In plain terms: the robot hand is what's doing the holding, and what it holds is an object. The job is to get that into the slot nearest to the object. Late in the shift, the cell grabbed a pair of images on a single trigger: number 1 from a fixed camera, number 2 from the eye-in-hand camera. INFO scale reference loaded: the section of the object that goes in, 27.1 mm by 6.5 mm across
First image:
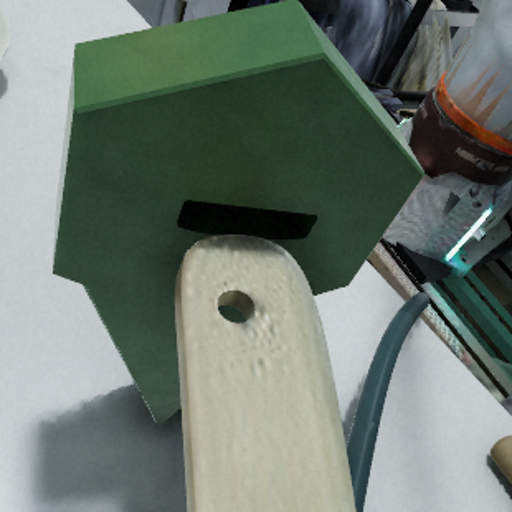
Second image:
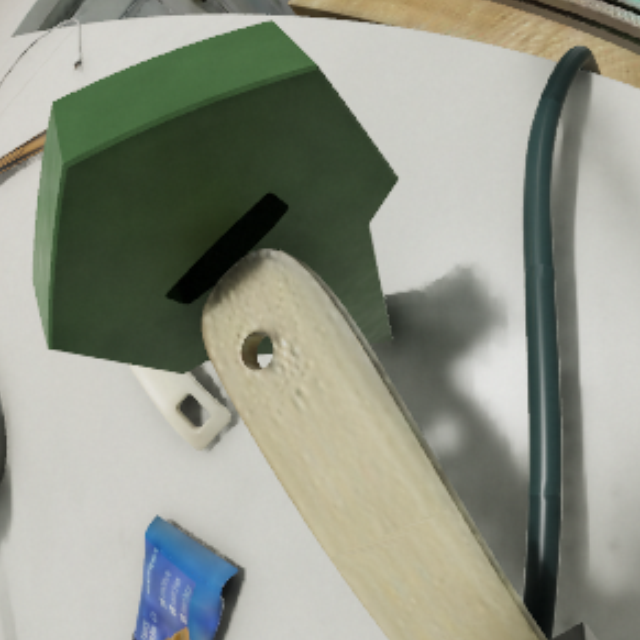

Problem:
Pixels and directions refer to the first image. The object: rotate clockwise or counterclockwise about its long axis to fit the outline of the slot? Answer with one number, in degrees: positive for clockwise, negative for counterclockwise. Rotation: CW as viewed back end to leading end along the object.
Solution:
0.7
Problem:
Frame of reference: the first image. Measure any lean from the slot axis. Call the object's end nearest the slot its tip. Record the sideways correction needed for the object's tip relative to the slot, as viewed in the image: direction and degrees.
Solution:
Left, 4.5°
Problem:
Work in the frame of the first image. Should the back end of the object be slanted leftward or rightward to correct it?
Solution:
It should be slanted rightward.
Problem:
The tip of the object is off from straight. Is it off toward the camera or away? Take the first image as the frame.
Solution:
toward
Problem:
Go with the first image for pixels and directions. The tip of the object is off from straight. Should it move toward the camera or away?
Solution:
away
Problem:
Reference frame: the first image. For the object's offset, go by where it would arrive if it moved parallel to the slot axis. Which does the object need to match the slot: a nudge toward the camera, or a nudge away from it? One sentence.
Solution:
It needs a nudge toward the camera.
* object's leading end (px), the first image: (239, 241)
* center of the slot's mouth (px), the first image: (249, 223)
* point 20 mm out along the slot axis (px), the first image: (269, 297)
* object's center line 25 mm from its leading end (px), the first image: (253, 346)
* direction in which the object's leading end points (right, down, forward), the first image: [-0.23, -0.81, 0.55]
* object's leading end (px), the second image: (236, 270)
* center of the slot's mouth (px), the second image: (227, 252)
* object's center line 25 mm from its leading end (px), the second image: (295, 370)
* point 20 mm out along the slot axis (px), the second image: (269, 327)
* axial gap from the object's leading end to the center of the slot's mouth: 2 mm
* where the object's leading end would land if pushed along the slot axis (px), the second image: (233, 263)
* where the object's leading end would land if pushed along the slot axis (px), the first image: (237, 234)
